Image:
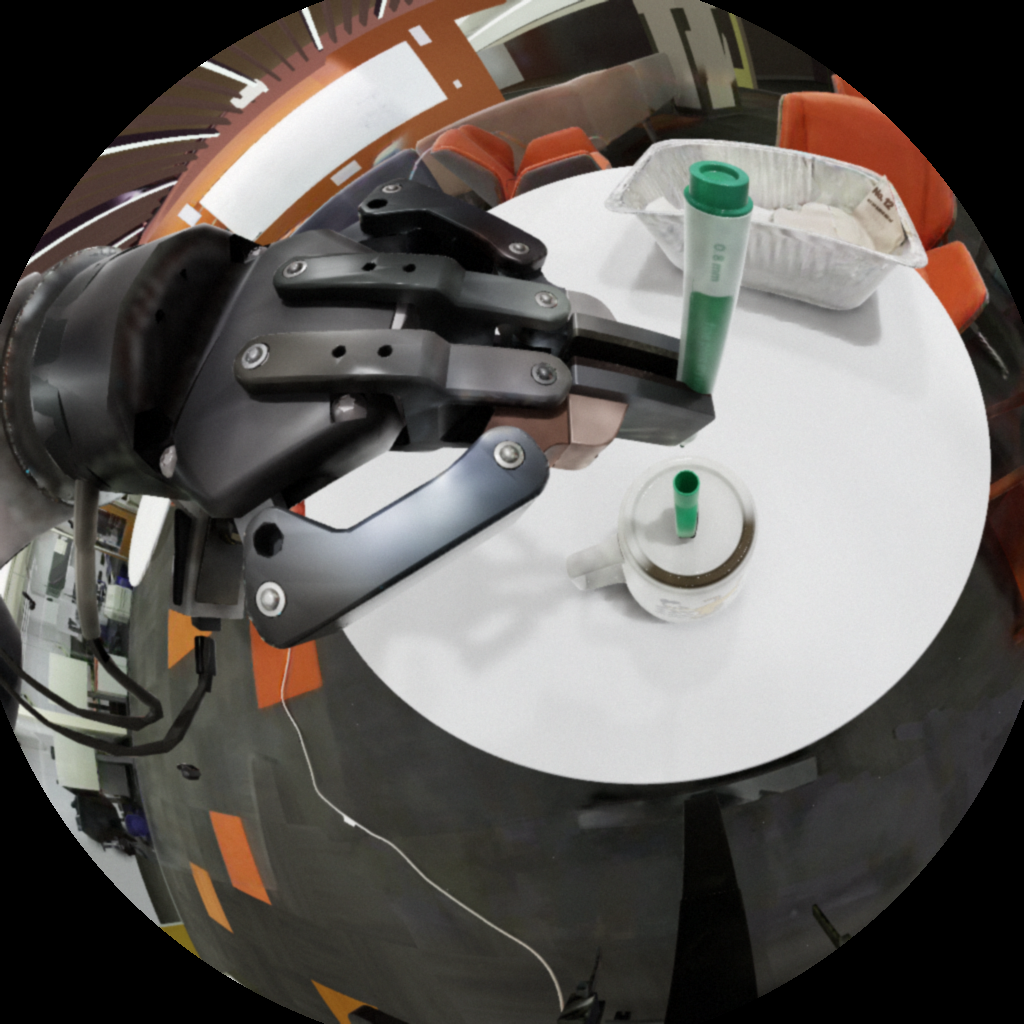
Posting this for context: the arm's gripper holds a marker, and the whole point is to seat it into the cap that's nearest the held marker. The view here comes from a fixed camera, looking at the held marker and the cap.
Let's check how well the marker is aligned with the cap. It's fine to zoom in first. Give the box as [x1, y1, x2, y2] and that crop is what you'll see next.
[640, 410, 740, 510]
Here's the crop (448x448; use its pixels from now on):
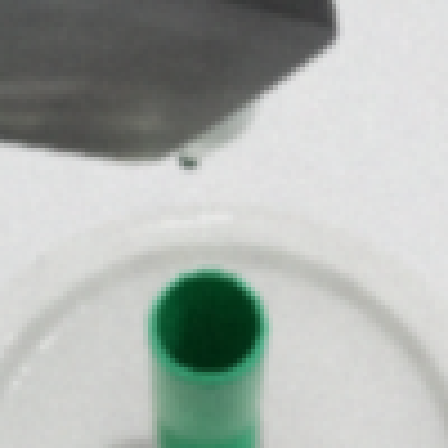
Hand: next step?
Swing the marker's tail end 7° to the left and 6° away from the viewer, pivoting on its lower end. Move the marker 6.6 mm toward the viewer. Then slide it straight in.
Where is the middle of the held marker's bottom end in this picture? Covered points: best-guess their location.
[186, 168]
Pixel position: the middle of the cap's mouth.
[207, 323]
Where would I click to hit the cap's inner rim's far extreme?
[207, 273]
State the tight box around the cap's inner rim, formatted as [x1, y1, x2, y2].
[154, 273, 260, 374]
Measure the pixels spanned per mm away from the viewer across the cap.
10.7
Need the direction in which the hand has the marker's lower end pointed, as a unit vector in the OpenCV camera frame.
[0.32, 0.23, 0.92]
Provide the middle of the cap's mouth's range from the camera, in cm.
14.9 cm
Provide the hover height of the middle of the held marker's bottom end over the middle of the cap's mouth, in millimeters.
15.3 mm
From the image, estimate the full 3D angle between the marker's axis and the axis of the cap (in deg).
9°
